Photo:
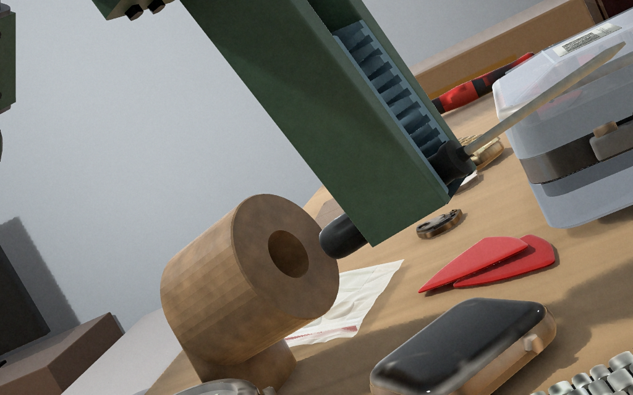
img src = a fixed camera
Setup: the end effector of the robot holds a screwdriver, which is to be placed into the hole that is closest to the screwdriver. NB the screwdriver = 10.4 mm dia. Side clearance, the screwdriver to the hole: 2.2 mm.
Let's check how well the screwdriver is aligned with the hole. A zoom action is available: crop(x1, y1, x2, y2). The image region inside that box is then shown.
crop(240, 210, 370, 340)
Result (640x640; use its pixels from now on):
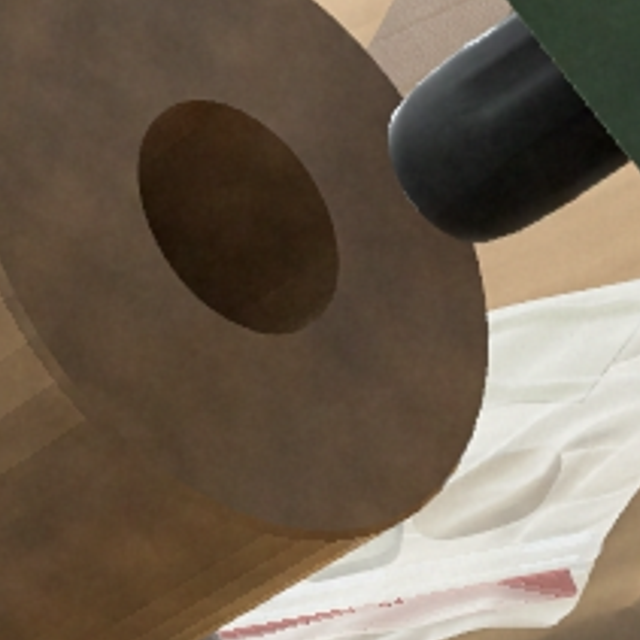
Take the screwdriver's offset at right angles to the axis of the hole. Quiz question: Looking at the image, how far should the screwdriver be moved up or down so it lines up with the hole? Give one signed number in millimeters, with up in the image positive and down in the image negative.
+4.5 mm
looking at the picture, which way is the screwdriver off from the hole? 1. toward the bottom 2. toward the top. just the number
1
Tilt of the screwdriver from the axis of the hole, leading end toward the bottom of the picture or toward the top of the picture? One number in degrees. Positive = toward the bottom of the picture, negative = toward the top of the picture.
1
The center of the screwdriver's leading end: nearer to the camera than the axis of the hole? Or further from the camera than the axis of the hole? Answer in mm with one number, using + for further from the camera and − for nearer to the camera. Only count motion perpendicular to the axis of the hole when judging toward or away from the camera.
3.7
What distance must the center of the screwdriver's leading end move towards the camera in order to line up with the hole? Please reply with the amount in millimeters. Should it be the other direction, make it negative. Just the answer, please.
3.7
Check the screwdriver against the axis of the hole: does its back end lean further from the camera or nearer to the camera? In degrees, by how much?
1 degree nearer
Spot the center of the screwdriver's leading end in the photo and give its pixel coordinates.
[440, 177]
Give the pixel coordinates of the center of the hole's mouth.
[240, 215]
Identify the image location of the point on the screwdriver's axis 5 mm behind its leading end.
[498, 136]
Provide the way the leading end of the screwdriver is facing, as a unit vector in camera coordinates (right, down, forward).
[-0.63, 0.49, 0.60]
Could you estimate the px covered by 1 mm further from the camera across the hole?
11.3
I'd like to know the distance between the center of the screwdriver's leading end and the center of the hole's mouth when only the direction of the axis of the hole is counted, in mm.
10.6
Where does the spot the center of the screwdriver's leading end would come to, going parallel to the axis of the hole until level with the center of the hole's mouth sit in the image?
[317, 258]
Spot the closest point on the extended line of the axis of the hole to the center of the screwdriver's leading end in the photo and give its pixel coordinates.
[361, 132]
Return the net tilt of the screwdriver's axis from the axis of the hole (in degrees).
2
